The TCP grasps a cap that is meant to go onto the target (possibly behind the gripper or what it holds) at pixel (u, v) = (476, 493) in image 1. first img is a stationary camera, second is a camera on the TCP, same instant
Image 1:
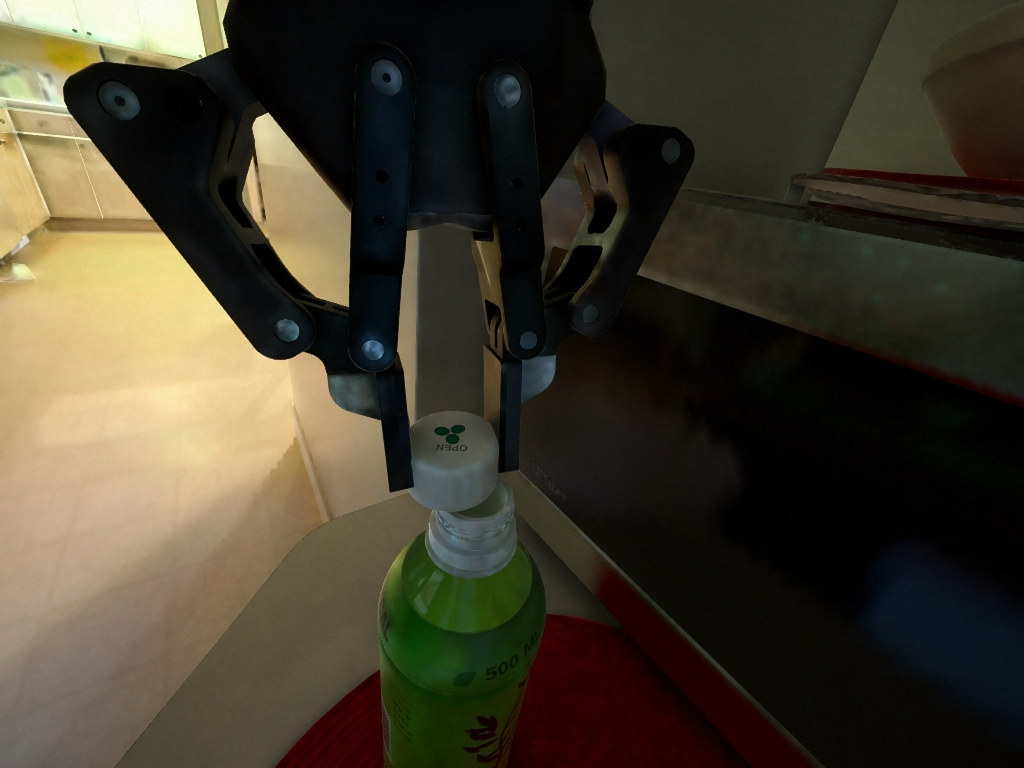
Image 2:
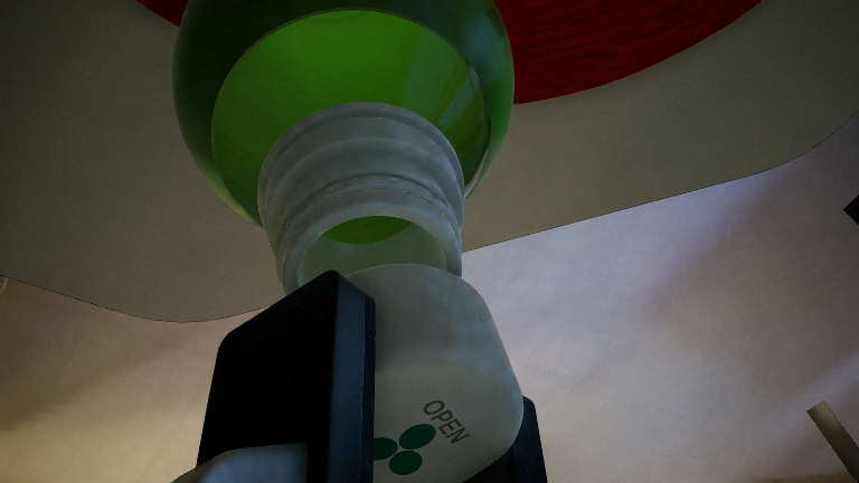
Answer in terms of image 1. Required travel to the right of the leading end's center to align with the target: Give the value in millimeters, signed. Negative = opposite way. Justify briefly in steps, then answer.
Leading end at (452, 477), target at (476, 493)
Gap along the axis ≈ 3.6 mm
Pushed straight on, it lands at (451, 485)
Its miss has a component of 25.9 px to the left
Scale that way ≈ 3.0 px/mm
Offset = 25.9 / 3.0 = 8.6 mm
So: 8.6
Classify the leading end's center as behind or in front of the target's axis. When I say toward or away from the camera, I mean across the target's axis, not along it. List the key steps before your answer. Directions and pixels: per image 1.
Image 1: leading end at (452, 477), target at (476, 493)
Image 2: leading end at (388, 342), target at (373, 278)
Let g be the gap along the axis, d the offset away from image 1's camera, and s the offset to the right in image 1
s ≈ -8.6 mm
In image 1 it looks 4.2 mm out along the axis: 0.72 g + 0.7 d + 0.03 s = 4.2
In image 2 it looks 0.7 mm across the axis (right is positive): -0.93 d - 0.38 s = 0.7
Solving: g = 3.5 mm, d = 2.8 mm
So: Behind
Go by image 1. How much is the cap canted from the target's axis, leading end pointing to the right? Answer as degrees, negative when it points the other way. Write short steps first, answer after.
Leading end at (452, 477)
10 mm back along its center line: (452, 455)
If it were straight, that would be at (453, 454)
The difference has a component of 1.5 px to the left
At about 3.15 px/mm, that's 1.5 / 3.15 = 0.5 mm
Its rear end leans asin(0.5 / 10) = 3° that way, so its leading end points to the right
So: 3
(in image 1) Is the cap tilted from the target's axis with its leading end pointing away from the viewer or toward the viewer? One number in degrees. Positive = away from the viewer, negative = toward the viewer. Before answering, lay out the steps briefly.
If it were straight, the cap would be seen about 48° from end-on
It's seen about 45° from end-on
Its rear end leans 48 - 45 = 3° toward the viewer, so its leading end points away from the viewer
So: 3
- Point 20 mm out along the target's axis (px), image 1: (482, 445)
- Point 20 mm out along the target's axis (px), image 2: (388, 385)
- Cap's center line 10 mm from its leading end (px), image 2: (401, 395)
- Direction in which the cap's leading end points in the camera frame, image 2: [-0.21, -0.60, 0.77]
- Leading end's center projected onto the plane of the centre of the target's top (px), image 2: (385, 325)
